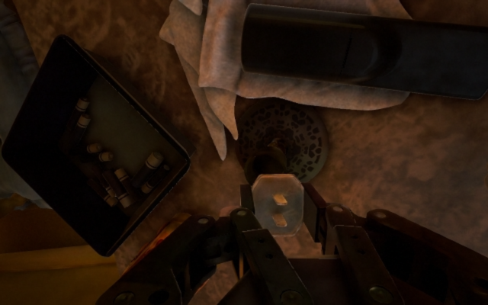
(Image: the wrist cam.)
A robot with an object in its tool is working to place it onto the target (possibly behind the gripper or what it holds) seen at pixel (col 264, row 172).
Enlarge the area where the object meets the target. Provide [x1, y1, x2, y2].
[190, 130, 350, 290]
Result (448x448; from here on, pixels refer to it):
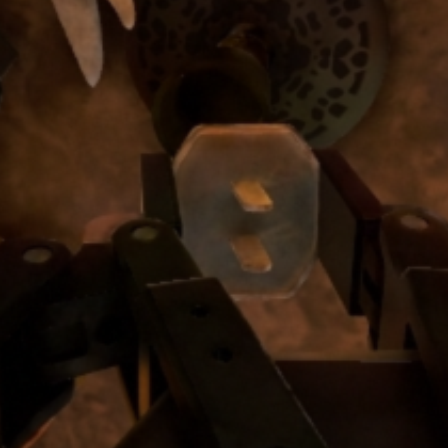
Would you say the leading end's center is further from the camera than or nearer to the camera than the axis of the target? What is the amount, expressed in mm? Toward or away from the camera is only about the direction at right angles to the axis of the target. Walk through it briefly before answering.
Leading end at (242, 209), target at (210, 119)
Gap along the axis ≈ 15.8 mm
Pushed straight on, it lands at (250, 181)
Its miss has a component of 43.4 px further from the camera
Scale that way ≈ 3.74 px/mm
Offset = 43.4 / 3.74 = 11.6 mm
Answer: 11.6 mm further
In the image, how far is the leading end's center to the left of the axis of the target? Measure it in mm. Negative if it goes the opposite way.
-14.7
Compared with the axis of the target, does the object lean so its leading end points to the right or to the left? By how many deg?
13° left
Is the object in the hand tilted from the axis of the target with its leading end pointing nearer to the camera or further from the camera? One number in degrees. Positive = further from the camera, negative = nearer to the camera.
14
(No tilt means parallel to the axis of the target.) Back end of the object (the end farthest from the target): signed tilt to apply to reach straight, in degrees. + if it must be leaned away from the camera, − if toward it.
14°
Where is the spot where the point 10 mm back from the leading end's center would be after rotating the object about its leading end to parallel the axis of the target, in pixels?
(236, 230)
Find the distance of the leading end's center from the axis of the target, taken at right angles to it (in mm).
18.7
